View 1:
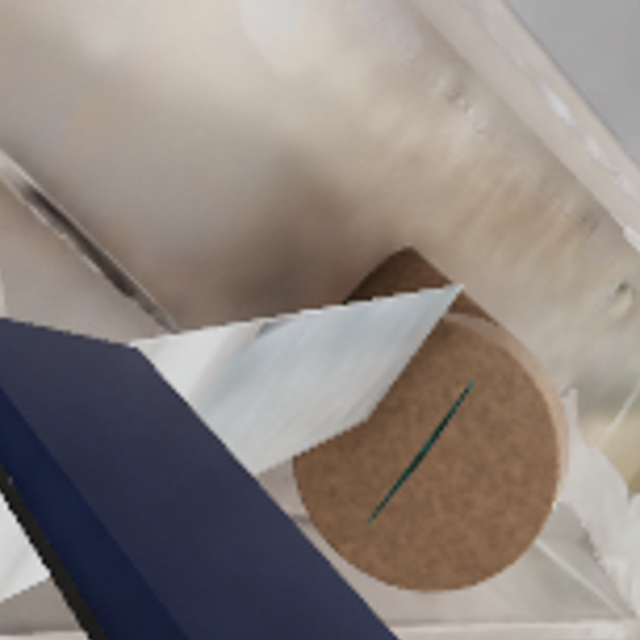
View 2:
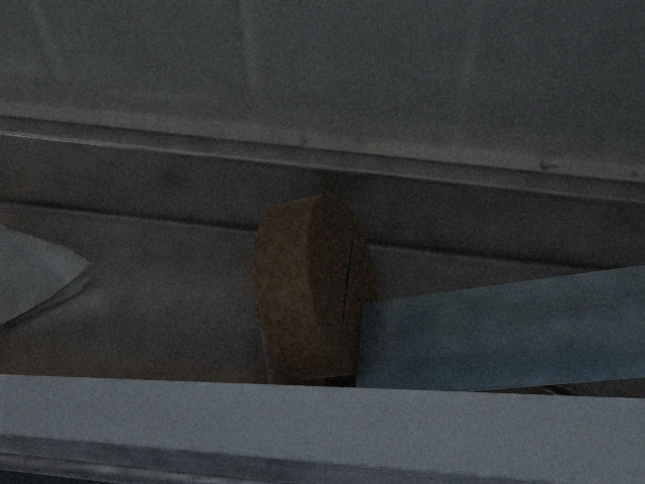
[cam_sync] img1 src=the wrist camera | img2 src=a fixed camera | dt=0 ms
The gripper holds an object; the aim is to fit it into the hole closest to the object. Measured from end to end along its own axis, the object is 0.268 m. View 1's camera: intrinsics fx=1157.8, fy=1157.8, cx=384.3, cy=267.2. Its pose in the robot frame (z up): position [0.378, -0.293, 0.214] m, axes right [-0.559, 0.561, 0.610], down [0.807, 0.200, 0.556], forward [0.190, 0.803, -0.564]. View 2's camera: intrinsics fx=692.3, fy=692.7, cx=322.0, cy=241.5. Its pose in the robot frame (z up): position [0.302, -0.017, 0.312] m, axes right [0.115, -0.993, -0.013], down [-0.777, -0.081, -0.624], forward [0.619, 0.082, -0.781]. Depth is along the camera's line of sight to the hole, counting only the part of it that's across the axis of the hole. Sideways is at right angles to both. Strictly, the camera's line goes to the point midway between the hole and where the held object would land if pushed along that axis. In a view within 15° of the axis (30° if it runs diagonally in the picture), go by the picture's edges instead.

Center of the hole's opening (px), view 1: (420, 455)
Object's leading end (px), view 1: (414, 352)
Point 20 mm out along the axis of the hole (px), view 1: (403, 469)
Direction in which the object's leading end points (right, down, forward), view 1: [0.29, -0.02, 0.96]
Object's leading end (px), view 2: (359, 349)
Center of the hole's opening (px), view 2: (346, 282)
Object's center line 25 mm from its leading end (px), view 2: (413, 343)
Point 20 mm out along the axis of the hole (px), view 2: (389, 275)
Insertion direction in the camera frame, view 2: [-0.91, 0.17, 0.39]
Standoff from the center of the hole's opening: 0.4 mm
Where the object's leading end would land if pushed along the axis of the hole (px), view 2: (358, 349)
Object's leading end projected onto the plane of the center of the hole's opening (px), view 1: (414, 352)
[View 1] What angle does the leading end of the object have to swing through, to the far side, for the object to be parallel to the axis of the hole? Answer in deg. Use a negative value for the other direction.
+0.4
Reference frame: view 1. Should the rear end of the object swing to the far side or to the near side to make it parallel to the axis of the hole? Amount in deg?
0.4 deg to the near side
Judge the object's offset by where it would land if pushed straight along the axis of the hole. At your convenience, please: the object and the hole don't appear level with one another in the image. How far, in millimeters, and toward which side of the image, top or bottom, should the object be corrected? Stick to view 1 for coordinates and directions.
Toward the bottom, 26.4 mm
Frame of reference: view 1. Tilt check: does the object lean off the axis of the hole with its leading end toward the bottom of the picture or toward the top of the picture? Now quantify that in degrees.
1.2 deg down
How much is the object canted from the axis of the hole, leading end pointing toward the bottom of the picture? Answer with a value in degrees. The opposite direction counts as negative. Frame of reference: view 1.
+1.2
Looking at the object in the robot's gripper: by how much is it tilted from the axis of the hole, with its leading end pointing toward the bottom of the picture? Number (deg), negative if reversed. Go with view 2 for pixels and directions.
-0.8
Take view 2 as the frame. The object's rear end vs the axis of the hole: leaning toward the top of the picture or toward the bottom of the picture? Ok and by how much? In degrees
0.8 deg down
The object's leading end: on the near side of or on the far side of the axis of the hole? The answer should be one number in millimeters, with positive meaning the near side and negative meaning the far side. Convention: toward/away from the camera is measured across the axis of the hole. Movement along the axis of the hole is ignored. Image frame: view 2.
-2.1
